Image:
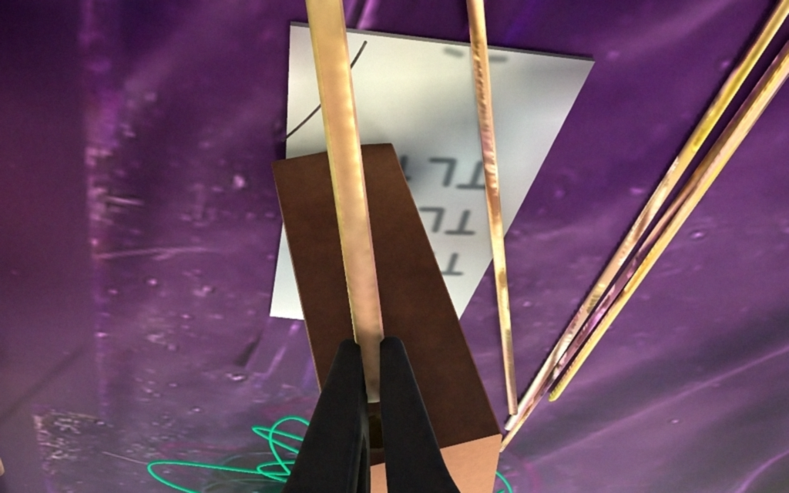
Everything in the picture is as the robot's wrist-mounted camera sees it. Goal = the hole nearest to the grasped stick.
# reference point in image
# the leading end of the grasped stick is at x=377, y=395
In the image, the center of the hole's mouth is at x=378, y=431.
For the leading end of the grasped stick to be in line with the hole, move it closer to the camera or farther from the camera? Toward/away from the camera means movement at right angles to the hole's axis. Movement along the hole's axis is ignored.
Farther
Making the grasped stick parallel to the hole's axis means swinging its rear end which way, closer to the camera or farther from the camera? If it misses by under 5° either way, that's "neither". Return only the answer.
neither
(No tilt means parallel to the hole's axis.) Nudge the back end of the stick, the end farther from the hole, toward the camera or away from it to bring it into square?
Toward the camera
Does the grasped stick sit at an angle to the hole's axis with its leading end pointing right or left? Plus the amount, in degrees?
1° right
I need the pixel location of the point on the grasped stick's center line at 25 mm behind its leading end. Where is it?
x=365, y=308
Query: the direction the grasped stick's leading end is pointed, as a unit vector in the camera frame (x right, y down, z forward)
[0.06, 0.68, 0.73]
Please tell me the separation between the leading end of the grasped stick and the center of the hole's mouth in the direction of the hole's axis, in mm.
17.9
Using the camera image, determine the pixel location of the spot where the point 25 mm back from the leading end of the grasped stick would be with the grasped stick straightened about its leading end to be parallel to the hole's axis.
x=370, y=315
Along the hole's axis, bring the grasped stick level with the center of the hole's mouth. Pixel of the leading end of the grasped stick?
x=381, y=440
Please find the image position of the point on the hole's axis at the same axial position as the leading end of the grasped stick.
x=374, y=385
